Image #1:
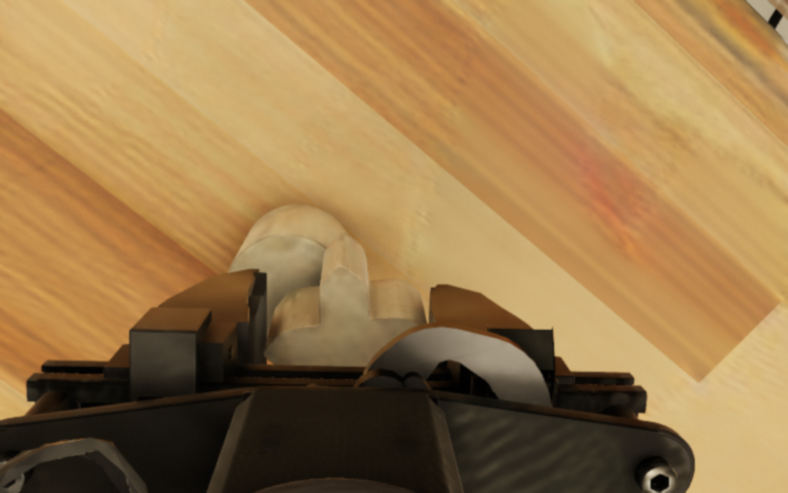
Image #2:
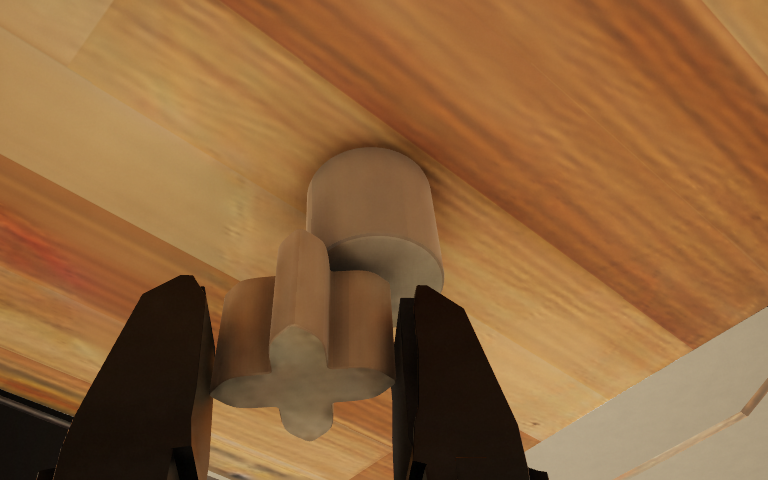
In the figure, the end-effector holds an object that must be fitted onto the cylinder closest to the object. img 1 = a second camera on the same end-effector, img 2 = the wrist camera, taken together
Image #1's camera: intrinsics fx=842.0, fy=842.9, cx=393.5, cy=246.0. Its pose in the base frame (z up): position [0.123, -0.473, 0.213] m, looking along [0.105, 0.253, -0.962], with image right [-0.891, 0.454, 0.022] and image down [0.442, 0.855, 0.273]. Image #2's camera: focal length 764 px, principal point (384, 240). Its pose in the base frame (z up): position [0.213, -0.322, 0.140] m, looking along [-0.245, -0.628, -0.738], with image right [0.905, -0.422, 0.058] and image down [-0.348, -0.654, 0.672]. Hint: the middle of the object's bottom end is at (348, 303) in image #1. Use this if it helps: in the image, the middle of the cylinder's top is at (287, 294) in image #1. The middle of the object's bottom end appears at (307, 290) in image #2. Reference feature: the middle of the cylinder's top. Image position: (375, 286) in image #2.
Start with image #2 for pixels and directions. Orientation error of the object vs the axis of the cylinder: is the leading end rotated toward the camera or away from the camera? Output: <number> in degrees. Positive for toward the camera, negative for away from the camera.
-1

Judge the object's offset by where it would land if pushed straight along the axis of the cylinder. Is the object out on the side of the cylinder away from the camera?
No

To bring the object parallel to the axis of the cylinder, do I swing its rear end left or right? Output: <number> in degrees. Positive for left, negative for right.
-1
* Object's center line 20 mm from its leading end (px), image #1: (347, 336)
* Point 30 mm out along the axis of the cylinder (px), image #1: (272, 344)
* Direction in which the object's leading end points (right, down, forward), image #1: [-0.04, -0.28, 0.96]
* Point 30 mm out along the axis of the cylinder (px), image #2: (383, 407)
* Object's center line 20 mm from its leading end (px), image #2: (303, 368)
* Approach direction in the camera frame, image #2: [-0.06, -0.67, 0.74]
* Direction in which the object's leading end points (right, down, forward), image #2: [-0.04, -0.67, 0.75]
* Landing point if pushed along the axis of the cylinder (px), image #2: (307, 282)
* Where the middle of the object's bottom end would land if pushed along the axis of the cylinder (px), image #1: (348, 299)
